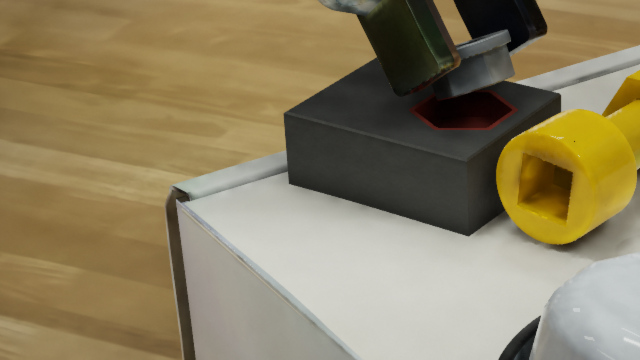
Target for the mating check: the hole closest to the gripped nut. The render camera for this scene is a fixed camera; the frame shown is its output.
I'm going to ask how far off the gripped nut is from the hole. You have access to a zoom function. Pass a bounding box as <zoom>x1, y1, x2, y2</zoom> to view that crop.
<zoom>360, 0, 600, 240</zoom>
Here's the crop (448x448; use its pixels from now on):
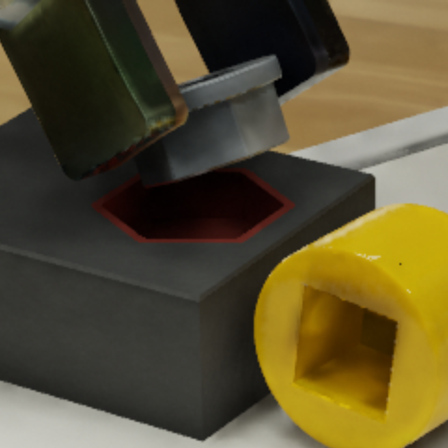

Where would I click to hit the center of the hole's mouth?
[192, 205]

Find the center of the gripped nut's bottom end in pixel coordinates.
[217, 165]

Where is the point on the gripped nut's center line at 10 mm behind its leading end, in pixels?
[194, 95]

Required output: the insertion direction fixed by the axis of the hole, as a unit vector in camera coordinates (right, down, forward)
[0.06, 0.89, 0.45]

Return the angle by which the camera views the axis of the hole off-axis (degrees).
65 degrees

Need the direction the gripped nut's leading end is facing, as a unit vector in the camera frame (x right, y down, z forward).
[0.32, 0.94, 0.07]

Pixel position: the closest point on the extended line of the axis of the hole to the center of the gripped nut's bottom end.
[191, 163]

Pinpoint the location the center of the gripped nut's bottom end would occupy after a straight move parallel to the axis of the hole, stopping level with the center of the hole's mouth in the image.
[218, 207]

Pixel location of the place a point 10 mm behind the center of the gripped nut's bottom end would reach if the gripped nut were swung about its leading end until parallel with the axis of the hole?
[215, 97]

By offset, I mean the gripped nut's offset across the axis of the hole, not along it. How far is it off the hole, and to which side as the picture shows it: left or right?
4 mm to the right

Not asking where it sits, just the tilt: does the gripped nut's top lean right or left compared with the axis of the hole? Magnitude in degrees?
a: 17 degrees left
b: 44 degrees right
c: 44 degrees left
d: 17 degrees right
a

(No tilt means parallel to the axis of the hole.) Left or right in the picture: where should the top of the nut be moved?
Right

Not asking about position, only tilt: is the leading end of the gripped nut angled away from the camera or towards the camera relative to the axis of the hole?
towards

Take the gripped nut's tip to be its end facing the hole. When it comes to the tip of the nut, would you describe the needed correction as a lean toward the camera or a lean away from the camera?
Away
